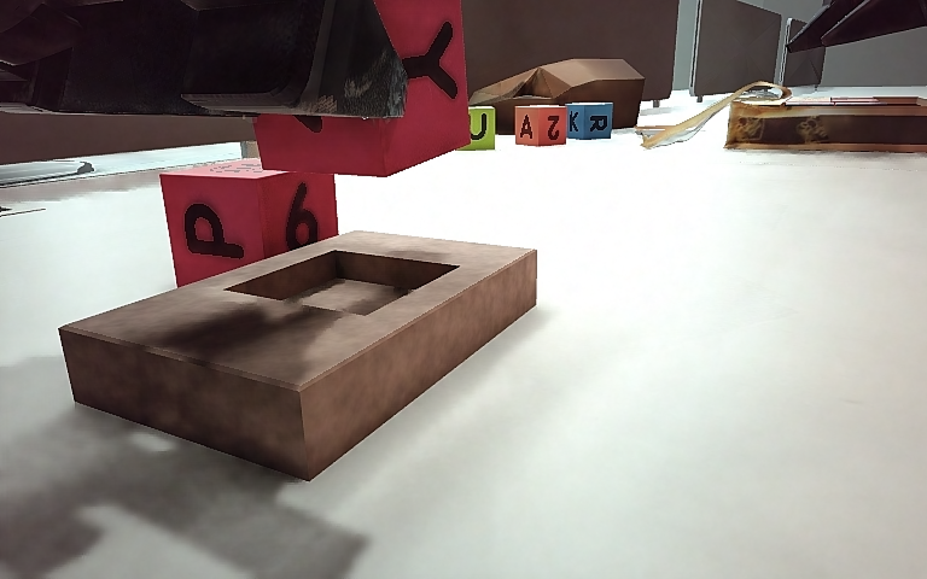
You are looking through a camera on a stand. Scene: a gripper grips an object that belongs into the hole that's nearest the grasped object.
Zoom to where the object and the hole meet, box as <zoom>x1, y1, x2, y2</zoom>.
<zoom>200, 30, 660, 490</zoom>
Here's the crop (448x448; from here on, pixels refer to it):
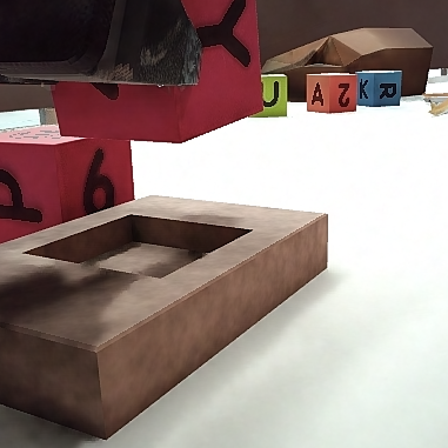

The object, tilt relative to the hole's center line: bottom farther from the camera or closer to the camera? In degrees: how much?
Farther, 4°

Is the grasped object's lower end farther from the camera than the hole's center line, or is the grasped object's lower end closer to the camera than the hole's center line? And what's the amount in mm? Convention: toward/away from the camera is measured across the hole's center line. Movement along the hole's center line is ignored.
Farther, 15.4 mm

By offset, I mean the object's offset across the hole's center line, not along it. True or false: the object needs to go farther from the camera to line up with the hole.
False

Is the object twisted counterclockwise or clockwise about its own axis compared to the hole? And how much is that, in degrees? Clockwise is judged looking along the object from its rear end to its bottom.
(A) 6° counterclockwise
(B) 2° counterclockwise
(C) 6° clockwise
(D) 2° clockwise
D
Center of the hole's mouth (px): [143, 241]
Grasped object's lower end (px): [165, 123]
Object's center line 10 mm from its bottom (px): [161, 94]
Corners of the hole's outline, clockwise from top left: [20, 253], [130, 214], [254, 230], [160, 278]
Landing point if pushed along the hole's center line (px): [171, 227]
